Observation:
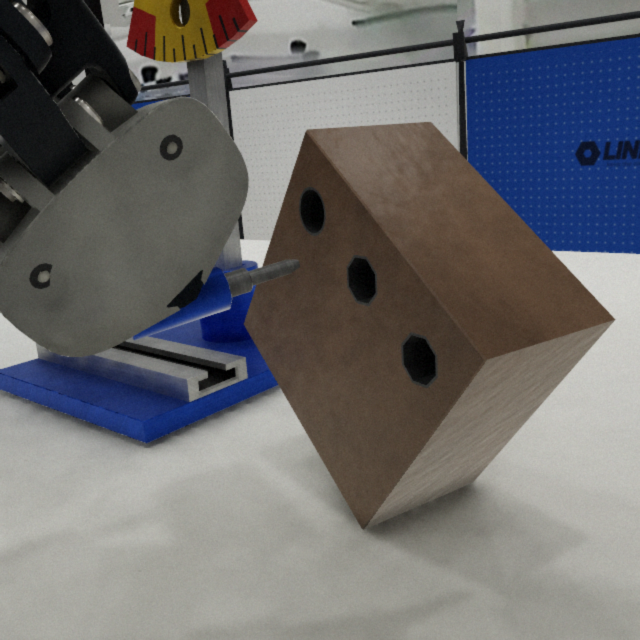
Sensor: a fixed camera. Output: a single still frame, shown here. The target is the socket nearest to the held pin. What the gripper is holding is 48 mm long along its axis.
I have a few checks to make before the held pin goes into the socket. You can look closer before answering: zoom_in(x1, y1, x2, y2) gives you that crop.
zoom_in(190, 80, 470, 360)
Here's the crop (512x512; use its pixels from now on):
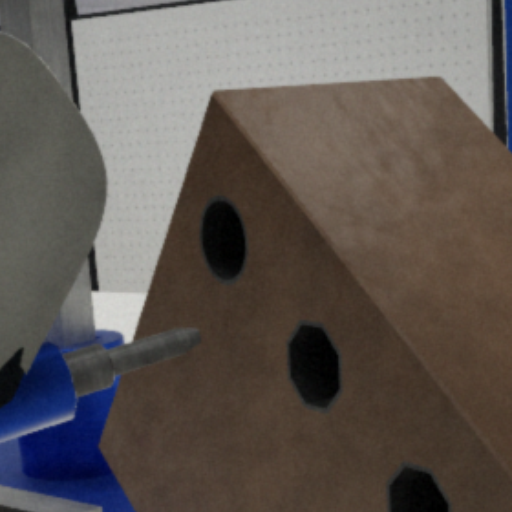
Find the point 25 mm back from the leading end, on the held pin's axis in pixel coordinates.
(41, 384)
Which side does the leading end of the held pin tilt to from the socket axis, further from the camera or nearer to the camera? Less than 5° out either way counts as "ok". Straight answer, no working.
Nearer
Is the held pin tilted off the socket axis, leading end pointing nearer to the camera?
Yes
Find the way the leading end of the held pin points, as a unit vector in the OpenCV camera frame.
[0.87, -0.31, 0.40]
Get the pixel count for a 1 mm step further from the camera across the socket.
3.8
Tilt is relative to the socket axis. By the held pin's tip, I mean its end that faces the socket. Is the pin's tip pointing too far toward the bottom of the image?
No
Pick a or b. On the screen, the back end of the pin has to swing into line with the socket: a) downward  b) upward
b
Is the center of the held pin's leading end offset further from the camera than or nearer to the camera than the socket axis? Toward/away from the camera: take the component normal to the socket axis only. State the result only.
Further
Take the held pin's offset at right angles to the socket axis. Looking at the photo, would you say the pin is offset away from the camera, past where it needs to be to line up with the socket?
Yes
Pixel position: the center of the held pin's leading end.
(197, 335)
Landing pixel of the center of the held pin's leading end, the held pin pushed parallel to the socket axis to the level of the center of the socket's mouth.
(291, 319)
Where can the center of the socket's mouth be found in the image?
(313, 366)
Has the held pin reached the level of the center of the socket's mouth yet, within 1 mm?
No
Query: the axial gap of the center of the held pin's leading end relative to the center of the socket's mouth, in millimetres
17.3 mm
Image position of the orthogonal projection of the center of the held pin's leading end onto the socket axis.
(219, 385)
